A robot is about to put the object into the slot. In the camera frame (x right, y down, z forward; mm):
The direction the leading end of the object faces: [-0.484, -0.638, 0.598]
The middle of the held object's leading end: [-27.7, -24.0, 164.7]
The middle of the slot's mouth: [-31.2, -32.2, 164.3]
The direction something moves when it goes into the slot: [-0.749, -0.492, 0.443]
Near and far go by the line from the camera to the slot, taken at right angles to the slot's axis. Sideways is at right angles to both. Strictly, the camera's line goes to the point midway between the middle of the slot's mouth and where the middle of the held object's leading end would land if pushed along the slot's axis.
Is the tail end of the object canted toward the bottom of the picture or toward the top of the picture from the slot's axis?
Down
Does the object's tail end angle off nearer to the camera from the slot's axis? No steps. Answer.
Yes
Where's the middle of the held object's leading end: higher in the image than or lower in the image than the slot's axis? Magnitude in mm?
5.1 mm lower
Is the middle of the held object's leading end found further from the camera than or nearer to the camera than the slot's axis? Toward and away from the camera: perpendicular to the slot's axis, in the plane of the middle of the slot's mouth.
Further
